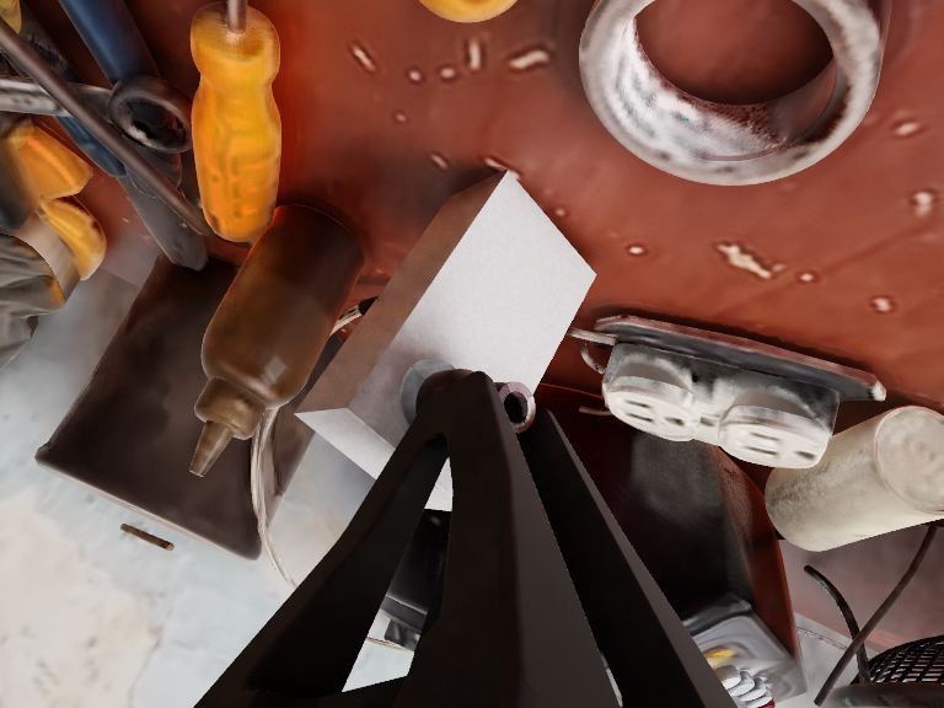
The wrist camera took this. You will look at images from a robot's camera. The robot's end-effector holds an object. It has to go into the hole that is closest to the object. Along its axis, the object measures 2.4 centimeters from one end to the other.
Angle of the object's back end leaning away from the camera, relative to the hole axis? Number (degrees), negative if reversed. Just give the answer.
1
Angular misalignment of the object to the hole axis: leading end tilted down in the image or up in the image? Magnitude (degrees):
Up, 4°
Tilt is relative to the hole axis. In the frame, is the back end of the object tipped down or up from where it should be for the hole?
down
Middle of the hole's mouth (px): [436, 400]
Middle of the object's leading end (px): [442, 407]
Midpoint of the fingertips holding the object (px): [490, 402]
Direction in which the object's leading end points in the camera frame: [-0.62, 0.04, 0.79]
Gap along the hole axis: 1.7 mm
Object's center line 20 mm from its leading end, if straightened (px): [501, 402]
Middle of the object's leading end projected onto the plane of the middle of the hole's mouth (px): [438, 407]
